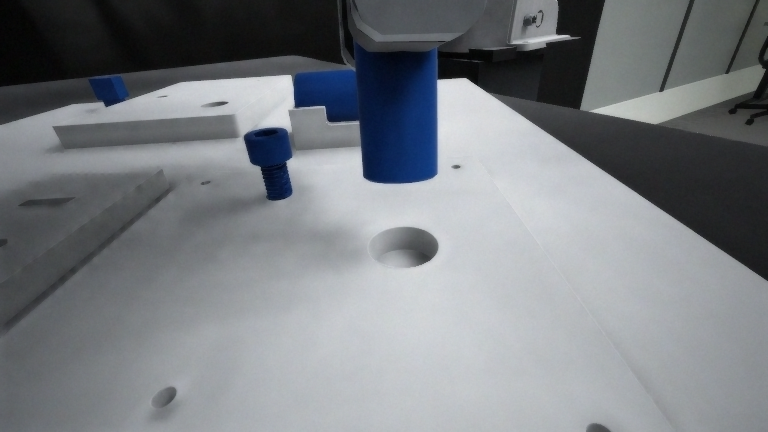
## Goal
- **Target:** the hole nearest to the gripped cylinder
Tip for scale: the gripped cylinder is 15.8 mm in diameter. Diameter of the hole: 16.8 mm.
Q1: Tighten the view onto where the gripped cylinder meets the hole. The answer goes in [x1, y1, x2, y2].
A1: [220, 0, 520, 300]
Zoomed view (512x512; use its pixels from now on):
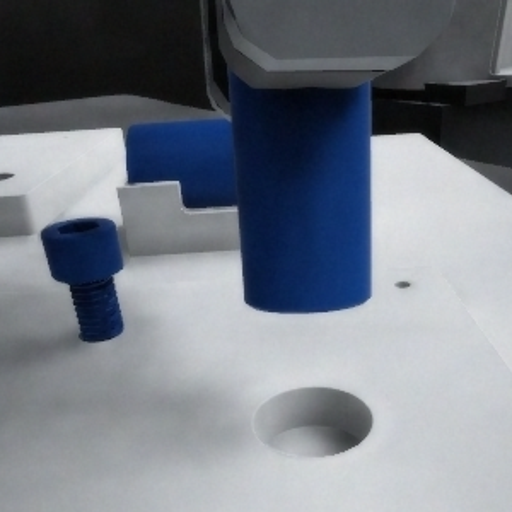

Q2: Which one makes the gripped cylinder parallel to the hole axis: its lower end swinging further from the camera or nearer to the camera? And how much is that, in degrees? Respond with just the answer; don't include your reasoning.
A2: Further, 12.8°

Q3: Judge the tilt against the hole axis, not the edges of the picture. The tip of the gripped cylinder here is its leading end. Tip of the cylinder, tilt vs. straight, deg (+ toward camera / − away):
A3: 12.8°
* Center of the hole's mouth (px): x=312, y=418
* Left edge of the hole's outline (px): x=252, y=420
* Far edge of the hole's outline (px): x=311, y=386
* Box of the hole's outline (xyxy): [252, 386, 371, 456]
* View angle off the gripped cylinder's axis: 78.8°
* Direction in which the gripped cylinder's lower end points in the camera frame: [0.05, 0.95, 0.30]
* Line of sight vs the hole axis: 54.4°
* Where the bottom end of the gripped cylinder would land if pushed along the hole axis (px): x=312, y=418
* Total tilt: 12.8°
